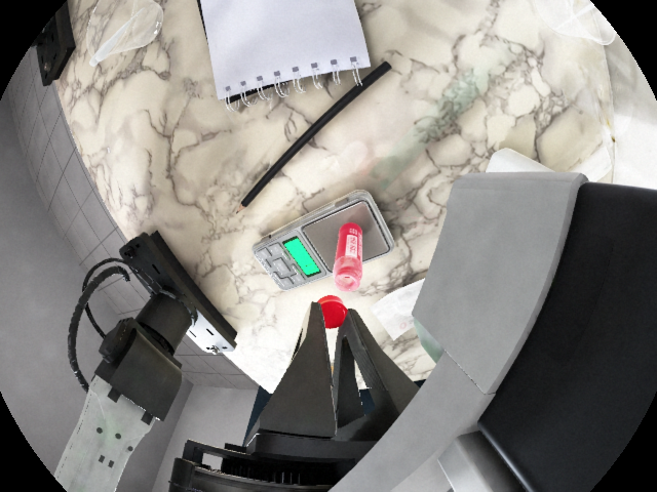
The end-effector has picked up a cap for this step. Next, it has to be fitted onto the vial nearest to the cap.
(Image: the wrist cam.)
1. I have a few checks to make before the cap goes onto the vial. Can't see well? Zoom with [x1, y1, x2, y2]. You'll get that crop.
[270, 230, 380, 340]
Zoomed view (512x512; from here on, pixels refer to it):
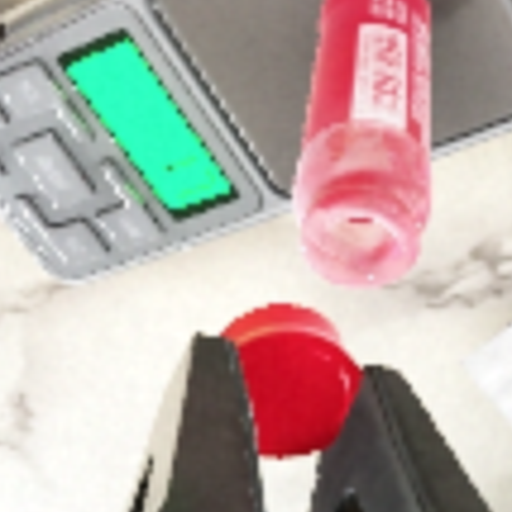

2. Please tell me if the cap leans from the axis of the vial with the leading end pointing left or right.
left

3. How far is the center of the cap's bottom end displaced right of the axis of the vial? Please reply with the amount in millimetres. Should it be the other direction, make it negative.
-8

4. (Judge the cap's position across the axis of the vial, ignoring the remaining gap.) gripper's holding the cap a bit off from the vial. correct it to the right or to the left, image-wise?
to the right

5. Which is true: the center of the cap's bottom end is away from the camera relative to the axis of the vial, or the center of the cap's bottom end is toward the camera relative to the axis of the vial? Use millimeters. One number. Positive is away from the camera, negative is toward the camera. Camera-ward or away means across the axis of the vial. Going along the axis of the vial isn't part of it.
5

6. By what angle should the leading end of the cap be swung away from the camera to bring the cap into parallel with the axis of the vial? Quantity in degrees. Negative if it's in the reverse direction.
-14

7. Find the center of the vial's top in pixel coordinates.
(359, 247)

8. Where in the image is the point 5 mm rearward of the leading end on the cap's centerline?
(282, 380)

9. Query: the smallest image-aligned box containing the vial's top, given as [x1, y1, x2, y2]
[298, 201, 420, 291]

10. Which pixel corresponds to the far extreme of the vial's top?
(353, 291)

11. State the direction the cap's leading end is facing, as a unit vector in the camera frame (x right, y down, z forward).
[-0.09, -0.34, 0.94]

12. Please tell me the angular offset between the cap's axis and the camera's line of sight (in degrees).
35 degrees

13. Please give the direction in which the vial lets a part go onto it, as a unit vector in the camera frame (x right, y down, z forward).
[0.11, -0.54, 0.83]

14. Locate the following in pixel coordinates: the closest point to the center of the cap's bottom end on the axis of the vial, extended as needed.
(352, 336)

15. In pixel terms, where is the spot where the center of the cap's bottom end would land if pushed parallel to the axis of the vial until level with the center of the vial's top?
(291, 269)

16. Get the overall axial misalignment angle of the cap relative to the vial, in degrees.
17 degrees
